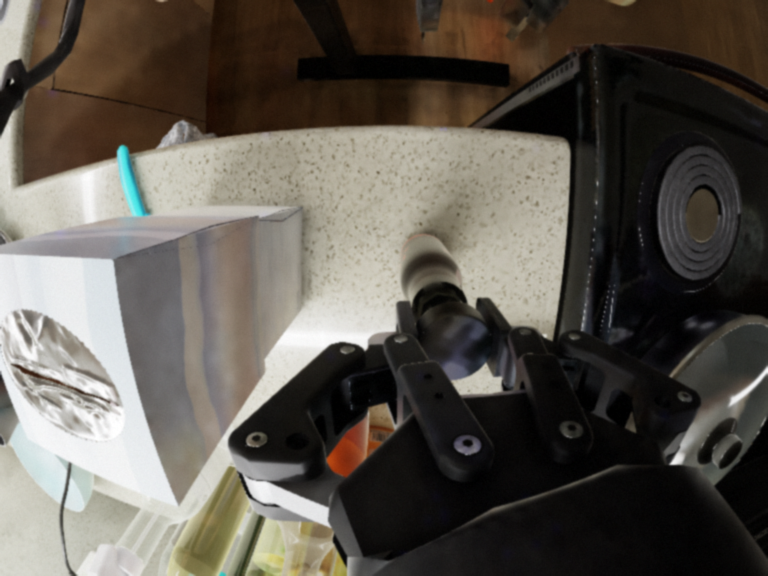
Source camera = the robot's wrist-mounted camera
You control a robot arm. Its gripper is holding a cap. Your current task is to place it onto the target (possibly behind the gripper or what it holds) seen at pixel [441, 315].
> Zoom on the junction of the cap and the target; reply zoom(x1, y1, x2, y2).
zoom(350, 220, 540, 410)
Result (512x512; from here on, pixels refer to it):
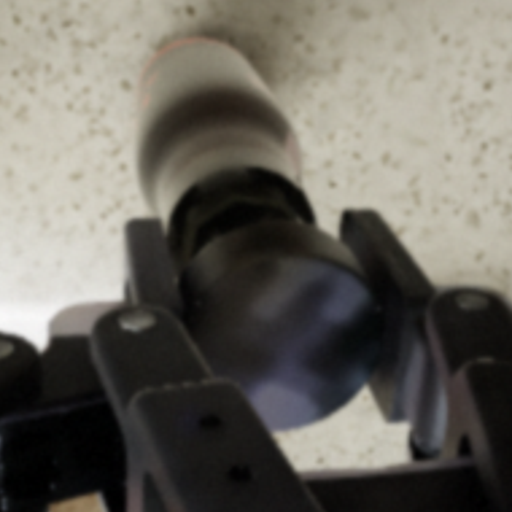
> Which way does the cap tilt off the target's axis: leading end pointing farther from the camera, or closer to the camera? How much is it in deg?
Closer, 9 deg
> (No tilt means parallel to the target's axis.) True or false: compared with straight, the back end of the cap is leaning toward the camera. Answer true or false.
false
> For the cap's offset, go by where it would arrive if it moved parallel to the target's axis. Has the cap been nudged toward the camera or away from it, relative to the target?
Toward it
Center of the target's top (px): (247, 256)
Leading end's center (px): (268, 308)
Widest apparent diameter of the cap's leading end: 201 px
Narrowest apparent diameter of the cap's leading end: 167 px
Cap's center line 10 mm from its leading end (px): (280, 342)
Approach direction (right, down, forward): [0.04, -0.28, 0.96]
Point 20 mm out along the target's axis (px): (259, 295)
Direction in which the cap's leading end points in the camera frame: [-0.03, -0.40, 0.91]
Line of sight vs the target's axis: 22 deg
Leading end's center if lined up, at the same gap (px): (273, 342)
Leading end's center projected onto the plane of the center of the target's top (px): (242, 228)
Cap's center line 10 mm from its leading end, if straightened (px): (276, 334)
